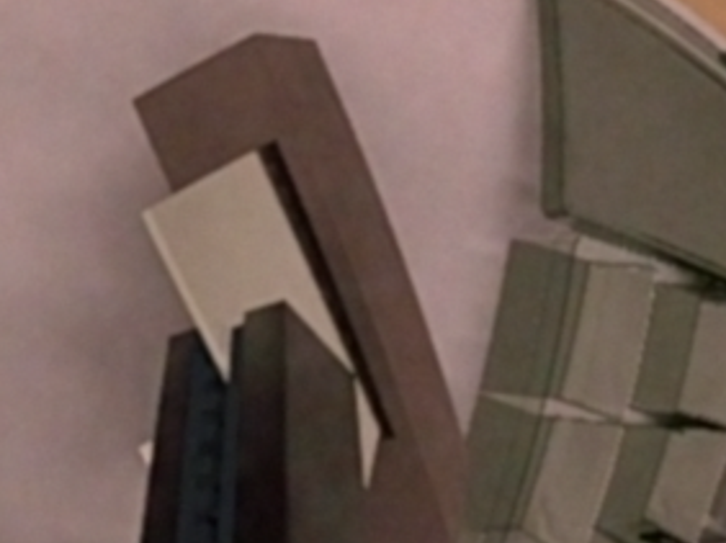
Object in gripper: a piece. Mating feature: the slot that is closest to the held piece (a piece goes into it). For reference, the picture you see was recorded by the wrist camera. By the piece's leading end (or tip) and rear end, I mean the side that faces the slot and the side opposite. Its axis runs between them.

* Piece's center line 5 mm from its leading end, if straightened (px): x=313, y=314
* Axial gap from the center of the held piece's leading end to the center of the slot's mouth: 3.3 mm
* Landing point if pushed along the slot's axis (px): x=326, y=297
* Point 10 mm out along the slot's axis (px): x=318, y=324
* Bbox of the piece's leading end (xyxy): [249, 150, 379, 431]
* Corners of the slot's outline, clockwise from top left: x=257, y=147, x=276, y=138, x=396, y=438, x=377, y=441
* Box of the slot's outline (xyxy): [257, 138, 396, 441]
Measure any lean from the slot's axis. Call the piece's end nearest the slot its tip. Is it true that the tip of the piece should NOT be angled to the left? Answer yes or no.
yes
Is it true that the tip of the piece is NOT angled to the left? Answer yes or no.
no
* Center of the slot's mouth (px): x=333, y=302
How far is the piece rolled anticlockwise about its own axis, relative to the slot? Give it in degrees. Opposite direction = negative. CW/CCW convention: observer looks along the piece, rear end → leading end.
0
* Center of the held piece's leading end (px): x=321, y=304
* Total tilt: 5°
